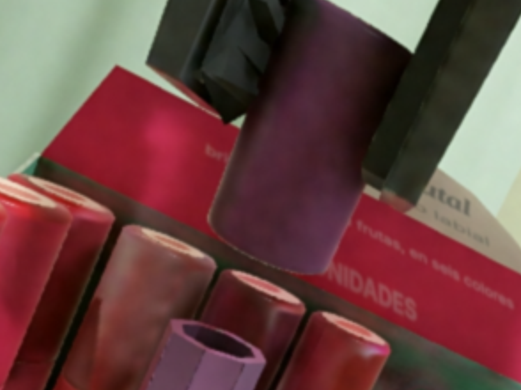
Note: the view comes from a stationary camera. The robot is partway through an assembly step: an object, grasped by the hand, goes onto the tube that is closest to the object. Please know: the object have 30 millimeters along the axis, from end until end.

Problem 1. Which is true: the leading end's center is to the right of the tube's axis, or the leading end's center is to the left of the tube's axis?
Right

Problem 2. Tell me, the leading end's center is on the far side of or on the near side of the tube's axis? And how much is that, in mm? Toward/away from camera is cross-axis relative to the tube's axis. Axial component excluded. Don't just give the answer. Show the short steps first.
Leading end at (268, 244), tube at (219, 340)
Gap along the axis ≈ 13.5 mm
Pushed straight on, it lands at (228, 332)
Its miss has a component of 11.5 px to the far side
Scale that way ≈ 1.81 px/mm
Offset = 11.5 / 1.81 = 6.4 mm
=> Far side, 6.4 mm

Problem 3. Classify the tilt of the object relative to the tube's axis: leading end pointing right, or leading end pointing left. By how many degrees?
Right, 2°

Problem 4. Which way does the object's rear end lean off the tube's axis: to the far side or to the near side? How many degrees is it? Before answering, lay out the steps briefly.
If it were straight, the object would be seen about 85° from end-on
It's seen about 73° from end-on
Its rear end leans 85 - 73 = 12° to the near side, so its leading end points to the far side
=> Near side, 12°

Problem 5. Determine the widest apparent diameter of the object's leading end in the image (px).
131 px

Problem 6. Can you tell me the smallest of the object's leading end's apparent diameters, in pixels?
37 px

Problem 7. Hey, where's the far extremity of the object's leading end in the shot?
(275, 229)

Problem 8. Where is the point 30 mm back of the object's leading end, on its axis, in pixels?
(360, 25)

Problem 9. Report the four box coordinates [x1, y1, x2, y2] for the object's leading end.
[206, 214, 326, 276]

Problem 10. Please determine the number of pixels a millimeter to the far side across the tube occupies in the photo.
2.0
